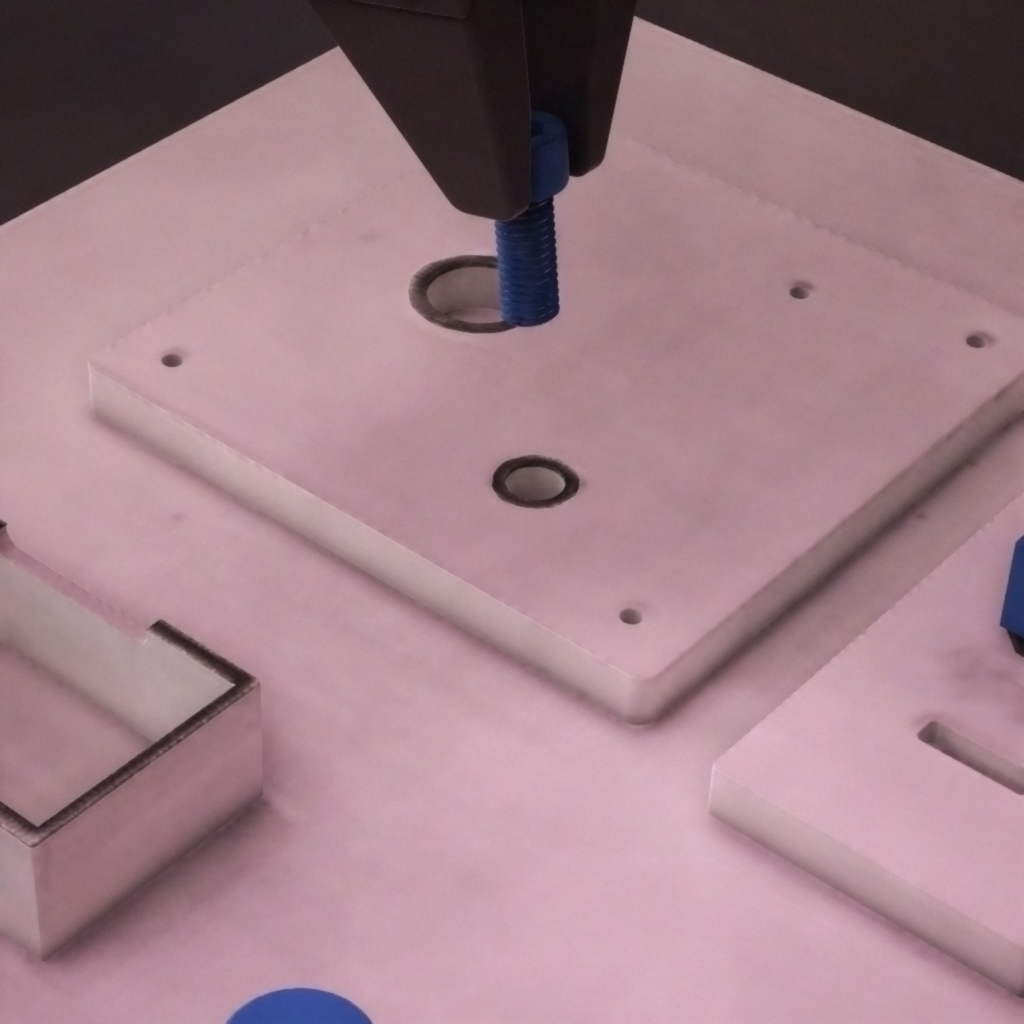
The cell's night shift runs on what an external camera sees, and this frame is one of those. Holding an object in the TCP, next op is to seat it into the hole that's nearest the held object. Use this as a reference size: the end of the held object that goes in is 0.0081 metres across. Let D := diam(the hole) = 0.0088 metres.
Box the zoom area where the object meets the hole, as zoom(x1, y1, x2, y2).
zoom(260, 210, 780, 730)
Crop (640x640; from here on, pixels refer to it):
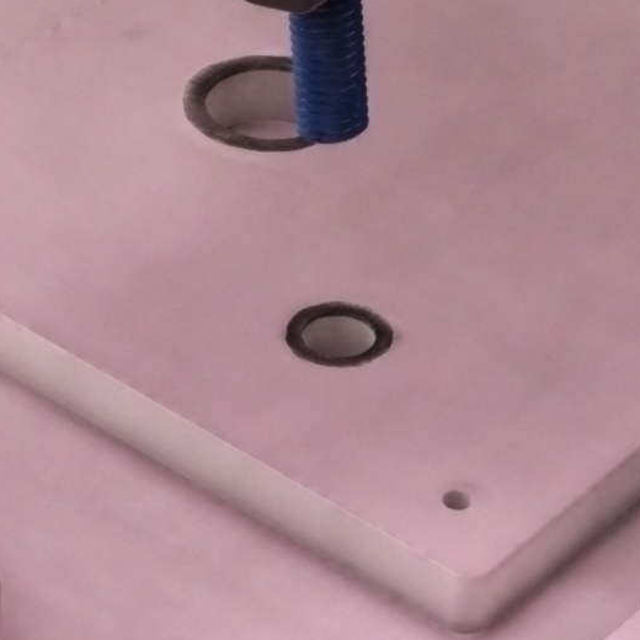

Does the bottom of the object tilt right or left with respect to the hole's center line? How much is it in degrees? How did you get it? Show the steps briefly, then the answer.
Bottom at (333, 127)
10 mm back along its center line: (327, 48)
If it were straight, that would be at (336, 53)
The difference has a component of 9.2 px left
At about 9.05 px/mm, that's 9.2 / 9.05 = 1.0 mm
Its top leans asin(1.0 / 10) = 6° that way, so its bottom points right
So: right, 6°

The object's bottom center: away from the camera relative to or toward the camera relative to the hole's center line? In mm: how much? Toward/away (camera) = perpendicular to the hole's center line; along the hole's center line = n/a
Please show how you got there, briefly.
Bottom at (333, 127), hole at (338, 334)
Gap along the axis ≈ 34.2 mm
Pushed straight in, it lands at (320, 365)
Its miss has a component of 32.5 px toward the camera
Scale that way ≈ 5.2 px/mm
Offset = 32.5 / 5.2 = 6.2 mm
So: toward, 6.2 mm

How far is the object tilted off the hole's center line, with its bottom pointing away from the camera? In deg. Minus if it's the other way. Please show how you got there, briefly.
If it were straight, the object would be seen about 55° from end-on
It's seen about 61° from end-on
Its top leans 61 - 55 = 6° away from the camera, so its bottom points toward the camera
So: -6
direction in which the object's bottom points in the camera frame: [0.06, 0.84, 0.55]
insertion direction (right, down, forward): [-0.04, 0.78, 0.63]
